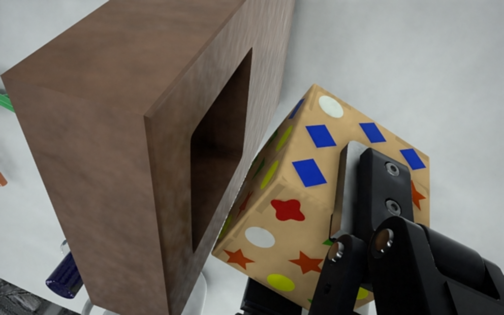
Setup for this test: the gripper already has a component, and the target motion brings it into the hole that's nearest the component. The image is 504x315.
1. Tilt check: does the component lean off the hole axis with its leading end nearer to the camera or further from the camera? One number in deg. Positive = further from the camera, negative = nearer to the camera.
-16
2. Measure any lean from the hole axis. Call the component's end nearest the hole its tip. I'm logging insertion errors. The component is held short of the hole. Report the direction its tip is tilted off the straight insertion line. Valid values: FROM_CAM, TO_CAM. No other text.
TO_CAM
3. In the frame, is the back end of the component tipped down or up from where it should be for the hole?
down
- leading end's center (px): [259, 167]
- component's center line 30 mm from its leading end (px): [327, 208]
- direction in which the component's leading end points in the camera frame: [-0.85, -0.52, -0.11]
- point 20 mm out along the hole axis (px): [273, 164]
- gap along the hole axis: 15.3 mm
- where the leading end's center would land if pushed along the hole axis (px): [220, 156]
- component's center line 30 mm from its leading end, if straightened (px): [339, 190]
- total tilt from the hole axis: 22°
